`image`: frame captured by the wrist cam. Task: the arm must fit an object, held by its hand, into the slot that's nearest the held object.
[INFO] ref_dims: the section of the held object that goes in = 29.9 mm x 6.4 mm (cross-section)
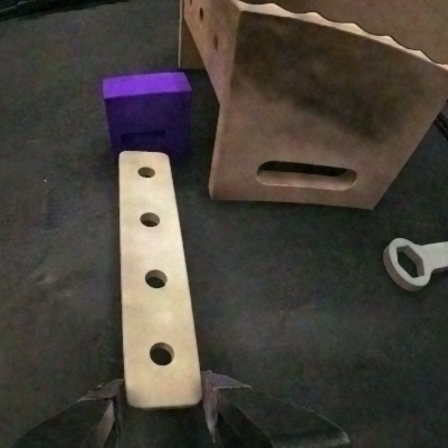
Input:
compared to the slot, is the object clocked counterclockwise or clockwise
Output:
clockwise
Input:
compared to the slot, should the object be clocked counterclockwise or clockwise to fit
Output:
counterclockwise
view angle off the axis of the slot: 37°
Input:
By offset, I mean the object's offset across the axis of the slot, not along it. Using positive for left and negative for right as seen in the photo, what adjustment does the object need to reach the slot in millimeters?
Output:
-3 mm
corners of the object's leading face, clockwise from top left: (121, 149), (165, 151), (163, 159), (120, 157)
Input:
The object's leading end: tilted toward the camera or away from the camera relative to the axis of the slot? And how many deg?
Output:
away, 3°
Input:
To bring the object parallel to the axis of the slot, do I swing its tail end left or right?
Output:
right
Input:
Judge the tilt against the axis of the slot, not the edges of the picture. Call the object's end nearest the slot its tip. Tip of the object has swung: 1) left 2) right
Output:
2
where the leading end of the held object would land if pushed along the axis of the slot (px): (138, 133)
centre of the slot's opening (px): (144, 136)
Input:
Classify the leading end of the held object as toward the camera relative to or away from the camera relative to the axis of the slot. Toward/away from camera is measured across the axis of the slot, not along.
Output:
toward
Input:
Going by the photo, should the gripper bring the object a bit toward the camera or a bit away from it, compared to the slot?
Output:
A bit away from the camera, 3 mm.
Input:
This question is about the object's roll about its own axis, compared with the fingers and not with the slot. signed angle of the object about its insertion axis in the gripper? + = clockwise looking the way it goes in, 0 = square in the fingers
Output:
+8°
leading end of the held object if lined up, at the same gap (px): (148, 157)
